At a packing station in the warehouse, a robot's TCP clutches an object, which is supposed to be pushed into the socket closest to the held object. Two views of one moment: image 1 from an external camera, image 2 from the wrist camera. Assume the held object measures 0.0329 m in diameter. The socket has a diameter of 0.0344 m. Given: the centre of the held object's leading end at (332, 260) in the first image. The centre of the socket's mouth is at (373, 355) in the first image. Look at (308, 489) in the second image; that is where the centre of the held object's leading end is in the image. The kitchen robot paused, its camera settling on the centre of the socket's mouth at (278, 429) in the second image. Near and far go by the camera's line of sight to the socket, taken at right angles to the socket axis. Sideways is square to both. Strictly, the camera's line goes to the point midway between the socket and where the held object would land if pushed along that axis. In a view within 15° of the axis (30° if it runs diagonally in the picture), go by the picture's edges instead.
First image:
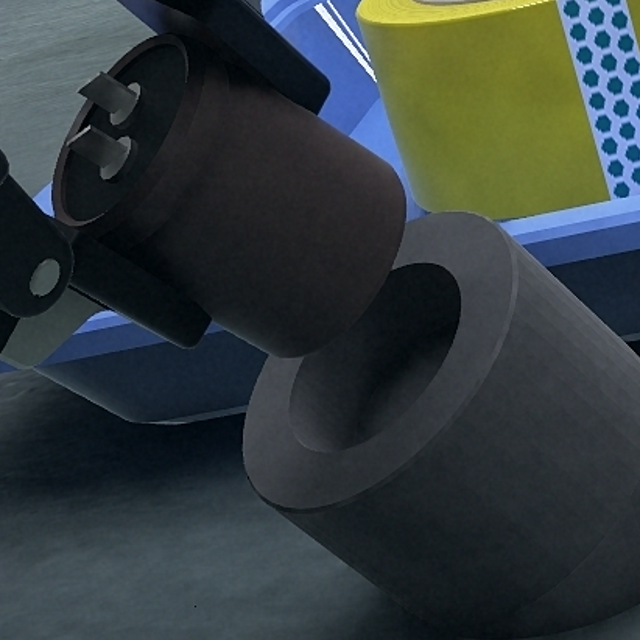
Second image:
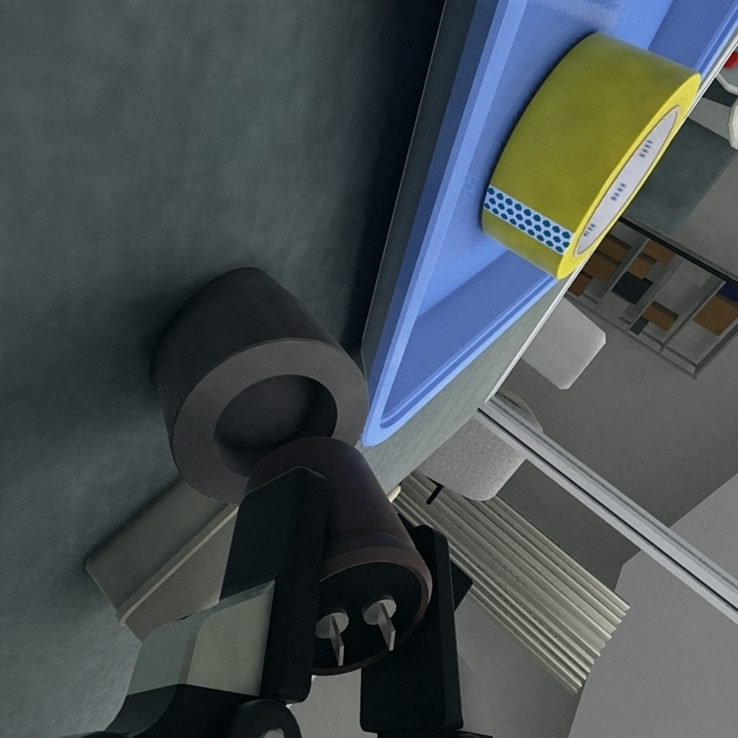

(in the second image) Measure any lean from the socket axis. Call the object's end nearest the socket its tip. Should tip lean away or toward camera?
toward
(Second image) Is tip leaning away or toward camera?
away
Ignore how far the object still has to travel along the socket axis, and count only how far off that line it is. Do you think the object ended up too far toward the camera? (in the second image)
No
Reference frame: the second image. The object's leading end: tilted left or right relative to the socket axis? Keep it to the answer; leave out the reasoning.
right
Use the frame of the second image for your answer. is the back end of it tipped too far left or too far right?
left
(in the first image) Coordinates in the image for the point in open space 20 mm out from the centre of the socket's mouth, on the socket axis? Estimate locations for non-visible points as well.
(283, 280)
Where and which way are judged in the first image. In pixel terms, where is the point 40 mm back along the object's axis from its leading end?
(113, 126)
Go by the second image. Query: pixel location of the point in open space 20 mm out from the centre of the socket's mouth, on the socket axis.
(302, 477)
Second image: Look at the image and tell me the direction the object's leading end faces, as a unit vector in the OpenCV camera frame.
[-0.34, -0.43, 0.84]
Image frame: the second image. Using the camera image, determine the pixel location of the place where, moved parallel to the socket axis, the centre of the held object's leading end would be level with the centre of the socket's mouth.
(287, 447)
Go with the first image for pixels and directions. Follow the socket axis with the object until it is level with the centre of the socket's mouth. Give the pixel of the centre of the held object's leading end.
(409, 327)
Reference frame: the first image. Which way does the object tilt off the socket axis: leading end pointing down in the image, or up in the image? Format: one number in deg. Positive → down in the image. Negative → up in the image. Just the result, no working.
-8
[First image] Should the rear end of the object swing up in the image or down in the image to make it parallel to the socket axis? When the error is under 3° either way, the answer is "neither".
up
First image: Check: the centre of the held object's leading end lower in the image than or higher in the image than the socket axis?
higher
